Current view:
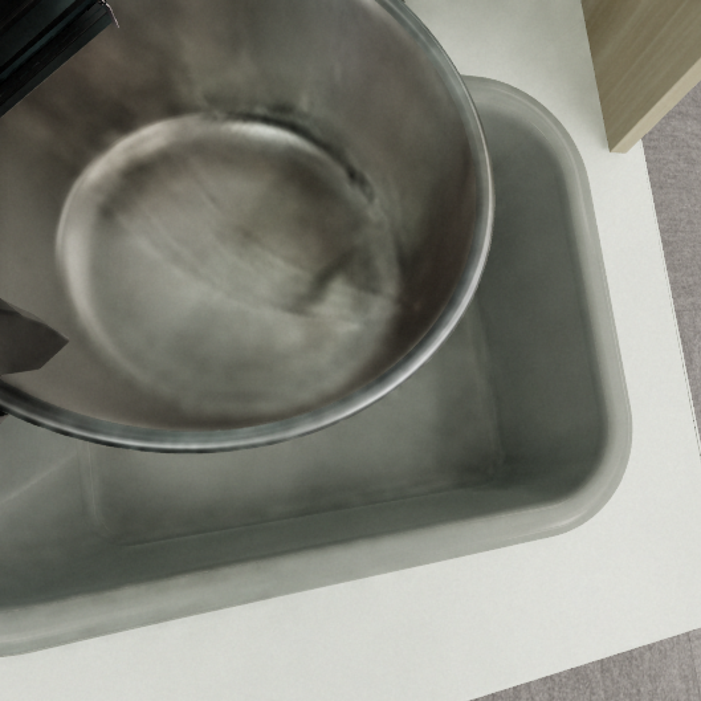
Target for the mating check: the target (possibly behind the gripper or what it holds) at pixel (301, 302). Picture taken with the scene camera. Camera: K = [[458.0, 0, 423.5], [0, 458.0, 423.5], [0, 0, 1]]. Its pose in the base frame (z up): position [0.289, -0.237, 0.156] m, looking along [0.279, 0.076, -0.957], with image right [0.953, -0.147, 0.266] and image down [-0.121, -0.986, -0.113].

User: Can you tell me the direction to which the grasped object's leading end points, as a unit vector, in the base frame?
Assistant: [0.04, -0.06, -1.00]
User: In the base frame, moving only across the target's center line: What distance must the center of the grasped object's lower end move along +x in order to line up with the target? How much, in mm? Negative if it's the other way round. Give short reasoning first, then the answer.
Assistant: Move right ≈ 15.4 mm, along [1.00, -0.01, 0.00]
Move farther from the camera ≈ -4.8 mm, along [0.01, 1.00, 0.00]
x: 15.4 × 1.0 + -4.8 × 0.01 = 15.4 mm
Answer: 15.4
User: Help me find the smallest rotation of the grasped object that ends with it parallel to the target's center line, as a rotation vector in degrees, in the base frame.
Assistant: [3, 2, 0]
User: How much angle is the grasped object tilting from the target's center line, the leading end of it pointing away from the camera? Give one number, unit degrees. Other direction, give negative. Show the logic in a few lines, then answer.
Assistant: If it were straight, the grasped object would be seen about 24° from end-on
It's seen about 28° from end-on
Its top leans 28 - 24 = 4° farther from the camera, so its leading end points closer to the camera
Answer: -4
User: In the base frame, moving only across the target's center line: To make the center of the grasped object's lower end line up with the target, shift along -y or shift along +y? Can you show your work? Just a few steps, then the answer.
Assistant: Move right ≈ 15.4 mm, along [1.00, -0.01, 0.00]
Move farther from the camera ≈ -4.8 mm, along [0.01, 1.00, 0.00]
y: 15.4 × -0.01 + -4.8 × 1.0 = -5.0 mm
Answer: -y
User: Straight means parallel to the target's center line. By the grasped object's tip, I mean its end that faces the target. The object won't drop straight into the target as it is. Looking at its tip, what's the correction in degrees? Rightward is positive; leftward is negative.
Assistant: -2°
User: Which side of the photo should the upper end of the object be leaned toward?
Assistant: The right.
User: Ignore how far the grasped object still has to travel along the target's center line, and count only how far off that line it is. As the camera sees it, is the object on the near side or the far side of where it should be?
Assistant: the far side
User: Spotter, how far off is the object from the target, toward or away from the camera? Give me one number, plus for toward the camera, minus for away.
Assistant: -4.8 mm
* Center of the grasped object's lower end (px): (245, 273)
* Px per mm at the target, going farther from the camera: 3.0
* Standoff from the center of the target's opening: 12.1 mm
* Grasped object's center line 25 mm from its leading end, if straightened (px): (235, 228)
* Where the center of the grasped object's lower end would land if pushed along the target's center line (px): (249, 289)
